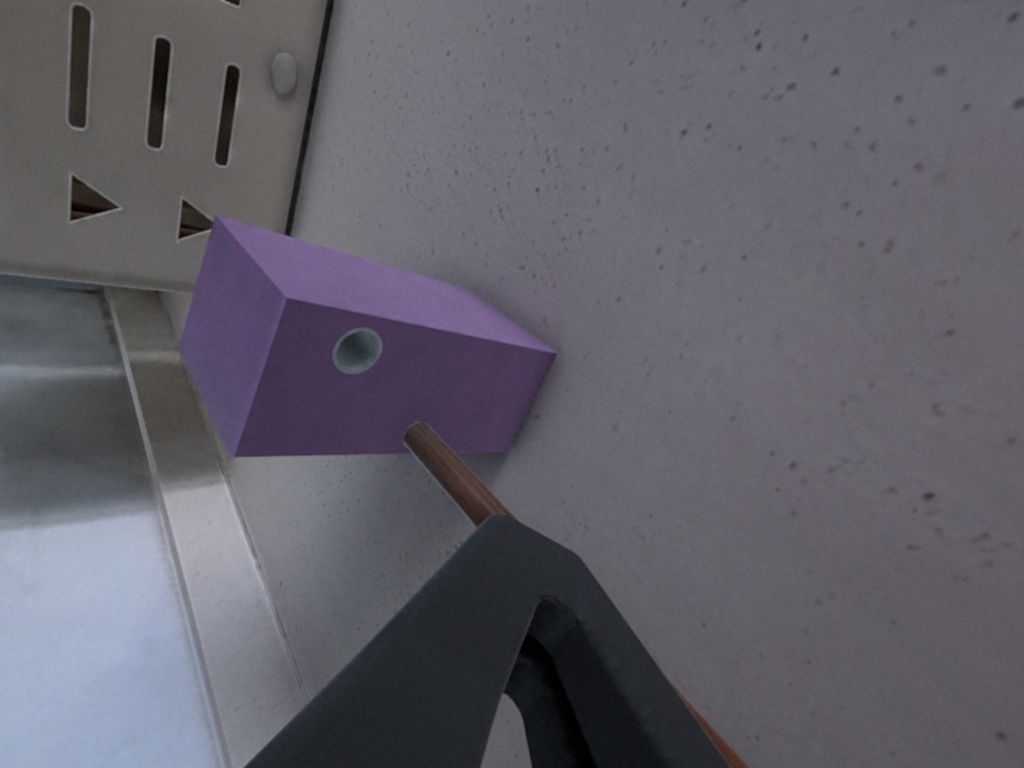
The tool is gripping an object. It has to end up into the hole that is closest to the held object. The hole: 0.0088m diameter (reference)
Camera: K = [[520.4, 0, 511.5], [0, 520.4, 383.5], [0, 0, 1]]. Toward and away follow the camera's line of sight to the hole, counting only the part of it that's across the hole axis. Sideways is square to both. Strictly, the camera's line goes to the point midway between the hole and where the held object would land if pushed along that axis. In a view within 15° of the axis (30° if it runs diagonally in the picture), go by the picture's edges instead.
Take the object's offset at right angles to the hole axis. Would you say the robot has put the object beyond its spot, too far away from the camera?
No
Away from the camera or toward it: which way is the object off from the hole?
toward
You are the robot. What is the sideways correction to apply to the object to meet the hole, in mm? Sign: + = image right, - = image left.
+2.1 mm
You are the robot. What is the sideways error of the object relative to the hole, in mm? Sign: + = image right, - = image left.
-2.1 mm
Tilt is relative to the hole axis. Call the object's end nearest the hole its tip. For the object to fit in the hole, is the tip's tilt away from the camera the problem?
No
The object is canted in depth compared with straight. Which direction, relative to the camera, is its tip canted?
Toward the camera
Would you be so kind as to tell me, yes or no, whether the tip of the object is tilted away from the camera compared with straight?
No
